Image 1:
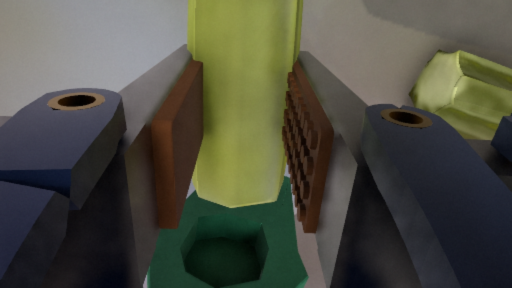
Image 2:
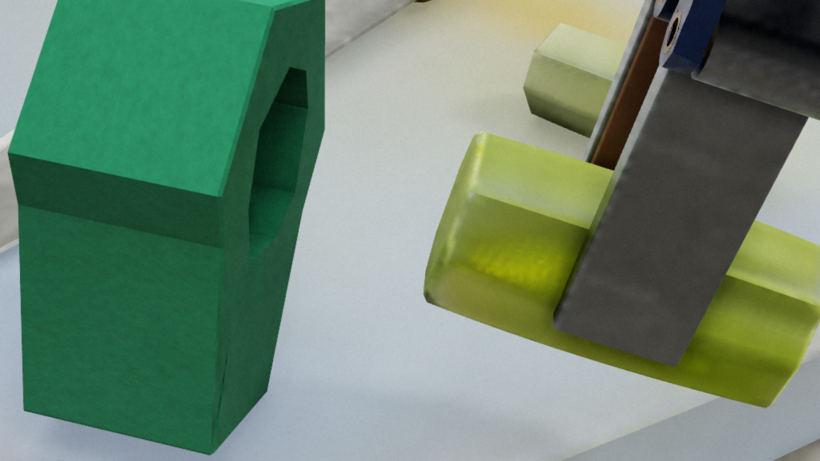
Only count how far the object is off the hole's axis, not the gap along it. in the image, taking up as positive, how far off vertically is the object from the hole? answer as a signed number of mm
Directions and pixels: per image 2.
-2.3 mm
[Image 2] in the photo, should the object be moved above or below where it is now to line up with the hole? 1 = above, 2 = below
1
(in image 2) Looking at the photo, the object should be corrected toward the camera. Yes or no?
Yes
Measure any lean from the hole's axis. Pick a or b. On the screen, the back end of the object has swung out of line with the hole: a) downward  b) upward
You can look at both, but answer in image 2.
a
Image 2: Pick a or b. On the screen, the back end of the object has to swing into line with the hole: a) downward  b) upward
b
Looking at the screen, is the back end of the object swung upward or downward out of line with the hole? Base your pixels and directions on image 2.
downward
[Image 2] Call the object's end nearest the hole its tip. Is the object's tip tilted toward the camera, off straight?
Yes.
